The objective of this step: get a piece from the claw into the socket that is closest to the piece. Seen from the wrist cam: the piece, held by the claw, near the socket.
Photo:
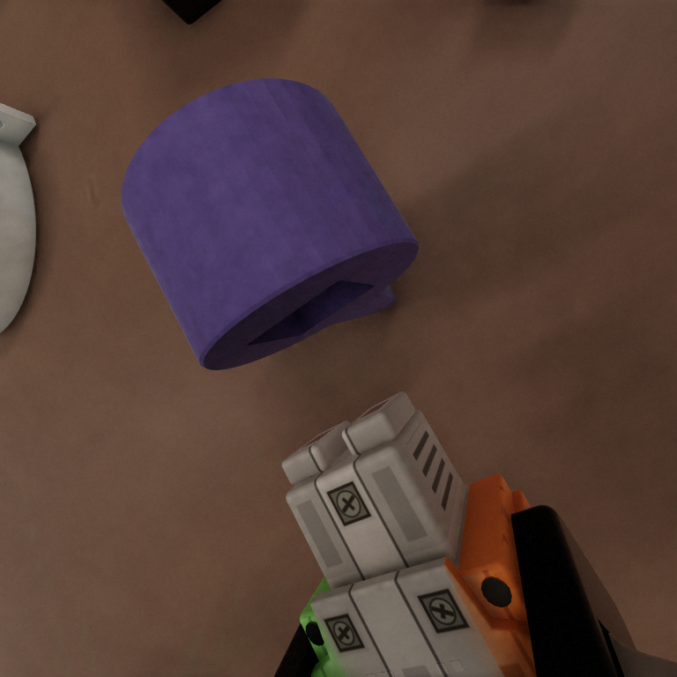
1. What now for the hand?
Move the piece 5.8 mm right and 6.5 mm farther from the camera. Then slide it straight in.
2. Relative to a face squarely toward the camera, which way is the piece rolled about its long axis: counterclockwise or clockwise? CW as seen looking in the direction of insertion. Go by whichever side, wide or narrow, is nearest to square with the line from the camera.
Counterclockwise
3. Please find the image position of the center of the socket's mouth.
[315, 313]
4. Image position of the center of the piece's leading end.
[344, 424]
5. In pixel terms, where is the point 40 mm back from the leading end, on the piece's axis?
[458, 634]
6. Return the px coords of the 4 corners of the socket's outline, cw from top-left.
[245, 346], [338, 279], [375, 285], [300, 335]
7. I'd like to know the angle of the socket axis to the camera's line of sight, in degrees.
78°
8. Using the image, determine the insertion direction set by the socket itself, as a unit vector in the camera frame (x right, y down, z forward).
[-0.49, -0.87, 0.11]
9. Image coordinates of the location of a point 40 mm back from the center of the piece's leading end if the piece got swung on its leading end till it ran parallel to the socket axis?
[457, 629]
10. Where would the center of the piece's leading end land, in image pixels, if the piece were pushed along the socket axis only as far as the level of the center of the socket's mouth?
[287, 321]
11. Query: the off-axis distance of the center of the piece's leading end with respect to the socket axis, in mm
8.7 mm
